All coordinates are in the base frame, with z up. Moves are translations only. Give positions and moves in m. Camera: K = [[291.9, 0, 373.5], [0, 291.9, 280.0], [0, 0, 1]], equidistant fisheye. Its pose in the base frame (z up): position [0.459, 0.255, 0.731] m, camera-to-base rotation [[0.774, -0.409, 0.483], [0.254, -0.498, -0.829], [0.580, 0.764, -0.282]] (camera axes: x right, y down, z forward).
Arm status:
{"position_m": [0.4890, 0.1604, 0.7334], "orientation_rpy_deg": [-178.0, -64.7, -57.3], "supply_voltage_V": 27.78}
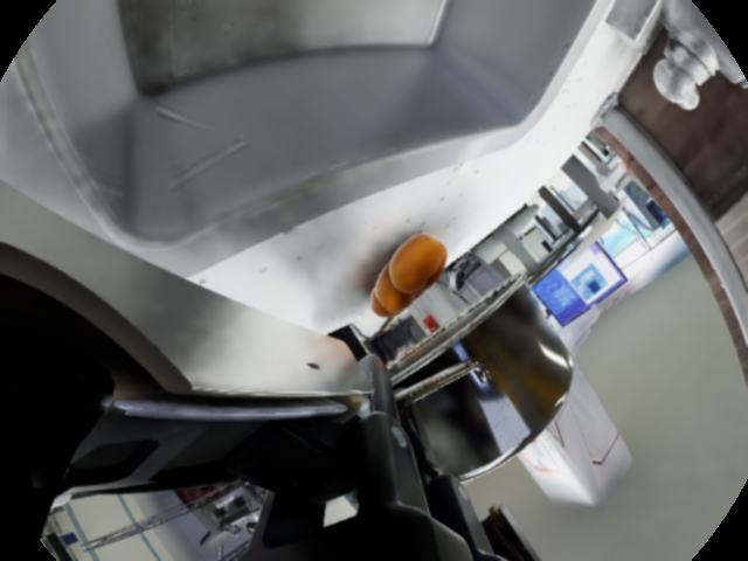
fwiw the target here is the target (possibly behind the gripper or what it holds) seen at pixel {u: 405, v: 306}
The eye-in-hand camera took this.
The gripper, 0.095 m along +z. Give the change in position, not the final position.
[0.0000, 0.0000, 0.0950]
